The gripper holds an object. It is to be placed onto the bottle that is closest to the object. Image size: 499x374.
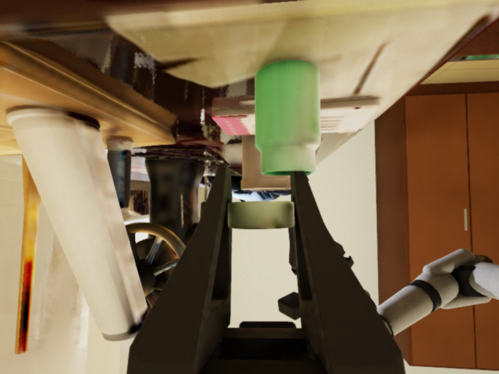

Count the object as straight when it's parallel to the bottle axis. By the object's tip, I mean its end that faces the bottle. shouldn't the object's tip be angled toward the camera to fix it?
yes
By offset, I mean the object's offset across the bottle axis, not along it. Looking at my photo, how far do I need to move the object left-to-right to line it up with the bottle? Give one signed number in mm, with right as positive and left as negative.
+12.3 mm
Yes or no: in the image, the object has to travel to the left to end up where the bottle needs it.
No
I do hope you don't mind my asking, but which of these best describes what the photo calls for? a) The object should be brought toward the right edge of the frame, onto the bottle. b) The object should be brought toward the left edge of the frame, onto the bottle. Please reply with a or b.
a
